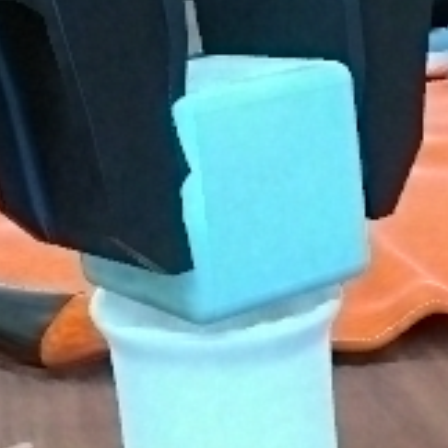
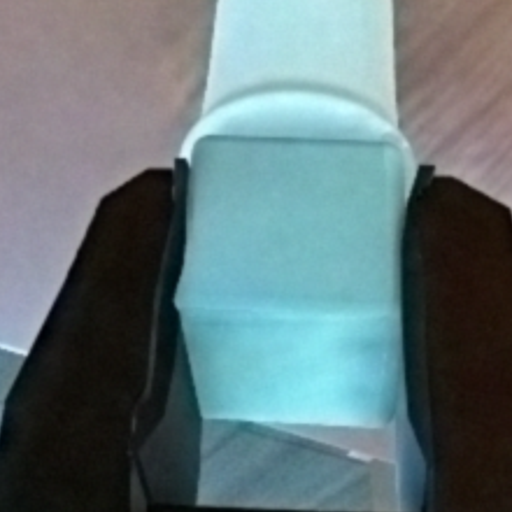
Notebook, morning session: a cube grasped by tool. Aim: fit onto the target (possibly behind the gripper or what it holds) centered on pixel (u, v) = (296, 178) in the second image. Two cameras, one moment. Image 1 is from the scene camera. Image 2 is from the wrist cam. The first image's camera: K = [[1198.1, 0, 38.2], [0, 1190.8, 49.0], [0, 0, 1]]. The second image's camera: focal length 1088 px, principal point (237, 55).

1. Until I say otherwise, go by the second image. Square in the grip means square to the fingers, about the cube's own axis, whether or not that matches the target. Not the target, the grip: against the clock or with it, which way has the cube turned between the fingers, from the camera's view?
with
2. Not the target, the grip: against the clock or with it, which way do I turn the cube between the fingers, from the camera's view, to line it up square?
against
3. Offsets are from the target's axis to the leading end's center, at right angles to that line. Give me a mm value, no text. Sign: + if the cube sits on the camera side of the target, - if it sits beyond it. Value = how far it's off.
-2
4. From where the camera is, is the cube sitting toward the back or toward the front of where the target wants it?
back
